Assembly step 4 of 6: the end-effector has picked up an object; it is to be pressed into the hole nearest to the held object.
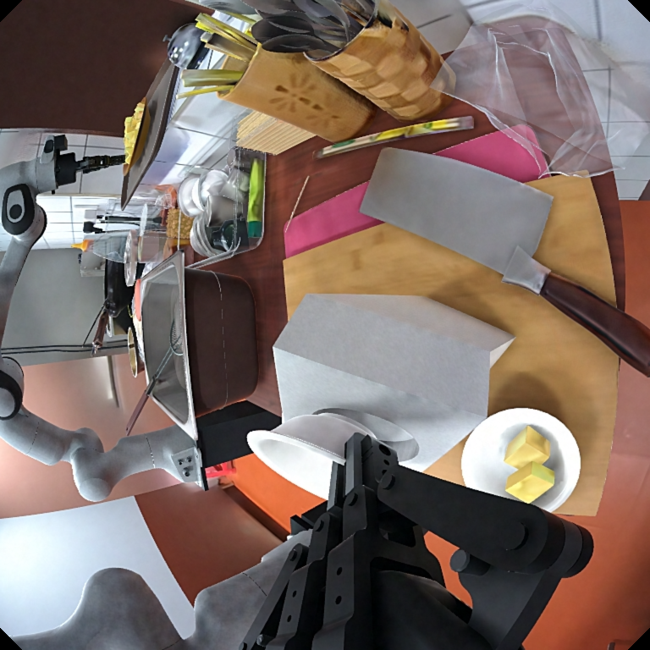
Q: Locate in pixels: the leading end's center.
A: [345, 432]
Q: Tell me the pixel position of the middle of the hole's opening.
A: [363, 438]
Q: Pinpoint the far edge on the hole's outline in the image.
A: [355, 455]
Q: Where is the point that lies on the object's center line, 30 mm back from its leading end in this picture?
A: [324, 475]
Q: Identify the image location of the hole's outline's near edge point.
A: [373, 415]
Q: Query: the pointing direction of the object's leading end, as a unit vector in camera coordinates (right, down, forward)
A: [0.42, -0.65, 0.63]
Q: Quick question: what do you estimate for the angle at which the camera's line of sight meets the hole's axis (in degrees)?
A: 68 deg
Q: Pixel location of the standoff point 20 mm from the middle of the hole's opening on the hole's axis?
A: [352, 467]
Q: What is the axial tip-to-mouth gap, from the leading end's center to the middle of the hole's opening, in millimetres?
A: 3.1 mm
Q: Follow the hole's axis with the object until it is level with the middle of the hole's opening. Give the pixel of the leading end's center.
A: [347, 428]
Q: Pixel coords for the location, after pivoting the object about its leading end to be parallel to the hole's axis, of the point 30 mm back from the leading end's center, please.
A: [328, 477]
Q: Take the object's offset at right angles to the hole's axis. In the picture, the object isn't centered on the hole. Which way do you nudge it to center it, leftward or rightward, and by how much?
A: Rightward, 11.3 mm
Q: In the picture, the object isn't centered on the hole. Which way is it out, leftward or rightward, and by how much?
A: Leftward, 11.3 mm
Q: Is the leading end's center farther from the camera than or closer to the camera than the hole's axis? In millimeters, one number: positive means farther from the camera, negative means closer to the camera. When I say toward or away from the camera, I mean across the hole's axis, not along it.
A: -8.4
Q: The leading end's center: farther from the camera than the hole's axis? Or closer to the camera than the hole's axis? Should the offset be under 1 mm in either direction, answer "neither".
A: closer
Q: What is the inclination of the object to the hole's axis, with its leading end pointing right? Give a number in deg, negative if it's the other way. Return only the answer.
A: 4
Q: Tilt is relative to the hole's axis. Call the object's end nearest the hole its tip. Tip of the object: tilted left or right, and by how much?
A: Right by 4°
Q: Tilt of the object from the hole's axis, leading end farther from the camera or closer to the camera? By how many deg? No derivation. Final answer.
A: farther, 1 deg
